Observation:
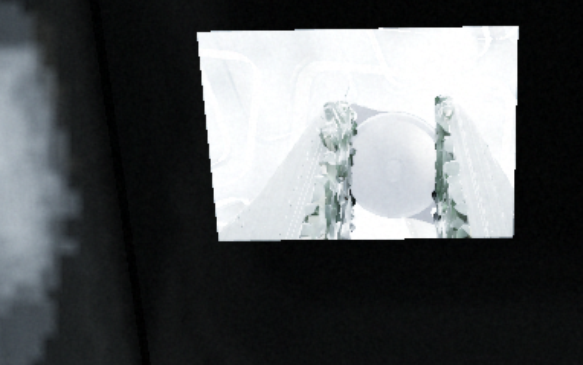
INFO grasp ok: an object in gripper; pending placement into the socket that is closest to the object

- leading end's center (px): (394, 162)
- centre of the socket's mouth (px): (398, 137)
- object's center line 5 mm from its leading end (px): (394, 167)
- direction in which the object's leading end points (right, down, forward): [0.00, -0.09, 1.00]
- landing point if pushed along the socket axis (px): (396, 160)
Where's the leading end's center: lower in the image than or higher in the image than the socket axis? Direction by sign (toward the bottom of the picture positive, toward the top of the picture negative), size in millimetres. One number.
4.4
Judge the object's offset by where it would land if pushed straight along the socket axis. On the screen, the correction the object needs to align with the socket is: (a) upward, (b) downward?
(a) upward
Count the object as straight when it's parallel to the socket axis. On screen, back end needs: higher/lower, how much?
Higher, 8°
